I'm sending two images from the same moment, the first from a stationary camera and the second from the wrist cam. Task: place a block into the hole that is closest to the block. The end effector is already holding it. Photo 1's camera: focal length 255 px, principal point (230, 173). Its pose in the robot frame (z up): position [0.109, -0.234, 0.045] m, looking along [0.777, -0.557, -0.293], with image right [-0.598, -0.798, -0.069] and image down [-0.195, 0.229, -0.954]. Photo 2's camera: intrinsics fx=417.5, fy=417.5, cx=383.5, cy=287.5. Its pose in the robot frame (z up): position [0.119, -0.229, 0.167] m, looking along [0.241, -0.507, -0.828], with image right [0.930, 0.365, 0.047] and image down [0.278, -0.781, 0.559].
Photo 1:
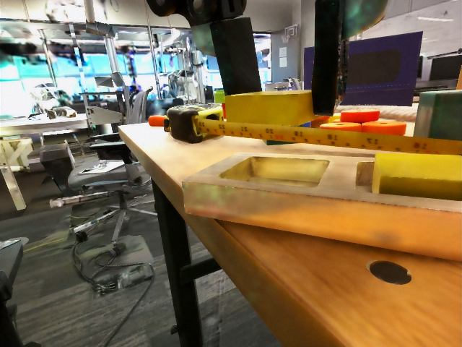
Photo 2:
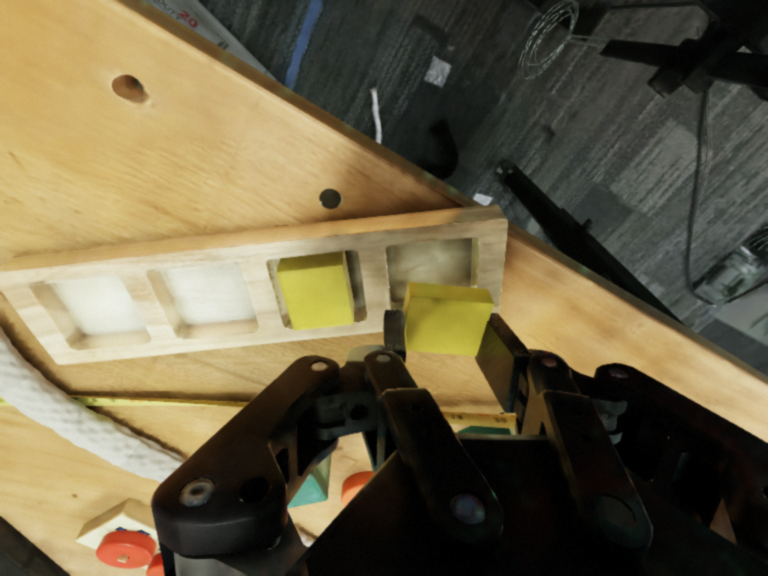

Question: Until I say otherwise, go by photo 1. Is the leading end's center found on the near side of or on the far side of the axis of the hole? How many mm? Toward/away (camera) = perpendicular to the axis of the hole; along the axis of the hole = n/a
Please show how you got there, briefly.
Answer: Photo 1: leading end at (275, 119), hole at (276, 168)
Photo 2: leading end at (441, 312), hole at (432, 279)
Let g be the gap along the axis, d the offset away from photo 1's camera, and s the offset to the right in photo 1
s ≈ 0.2 mm
In photo 1 it looks 20.4 mm out along the axis: 0.96 g + 0.28 d = 20.4
In photo 2 it looks 13.5 mm out along the axis: 0.56 g + 0.82 d + 0.09 s = 13.5
Solving: g = 20.5 mm, d = 2.4 mm
So: far side, 2.4 mm

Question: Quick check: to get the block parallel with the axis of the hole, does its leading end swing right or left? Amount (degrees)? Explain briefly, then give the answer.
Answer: Leading end at (275, 119)
10 mm back along its center line: (275, 93)
If it were straight, that would be at (275, 93)
The difference has a component of 0.4 px right
At about 2.54 px/mm, that's 0.4 / 2.54 = 0.2 mm
Its back end leans asin(0.2 / 10) = 1° that way, so its leading end points left
So: right, 1°

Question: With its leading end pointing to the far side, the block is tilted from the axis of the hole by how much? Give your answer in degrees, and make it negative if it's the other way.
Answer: 3

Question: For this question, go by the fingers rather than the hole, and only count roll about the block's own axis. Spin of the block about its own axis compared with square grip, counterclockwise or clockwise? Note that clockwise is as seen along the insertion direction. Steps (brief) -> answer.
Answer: Across its leading end, its midline runs from (244, 117) to (314, 120)
Square in the fingers, that would run from (242, 118) to (315, 120)
So it's rolled about 4° clockwise
So: clockwise

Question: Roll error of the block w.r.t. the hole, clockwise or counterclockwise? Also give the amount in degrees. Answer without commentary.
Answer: clockwise, 12°
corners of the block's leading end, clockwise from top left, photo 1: (225, 122), (259, 114), (326, 116), (299, 126)
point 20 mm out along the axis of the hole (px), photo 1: (275, 121)
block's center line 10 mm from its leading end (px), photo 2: (445, 327)
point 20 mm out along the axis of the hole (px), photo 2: (439, 306)
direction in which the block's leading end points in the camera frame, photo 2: [-0.02, -0.53, 0.85]
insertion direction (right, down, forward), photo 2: [-0.05, -0.56, 0.83]
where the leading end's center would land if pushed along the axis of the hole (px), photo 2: (434, 283)
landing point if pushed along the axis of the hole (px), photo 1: (276, 167)

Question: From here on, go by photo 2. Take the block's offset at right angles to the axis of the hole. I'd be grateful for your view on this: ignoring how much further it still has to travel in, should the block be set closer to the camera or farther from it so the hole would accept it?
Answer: closer

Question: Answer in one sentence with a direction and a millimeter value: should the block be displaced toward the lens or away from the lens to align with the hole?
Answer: It should be displaced 2.4 mm toward the lens.
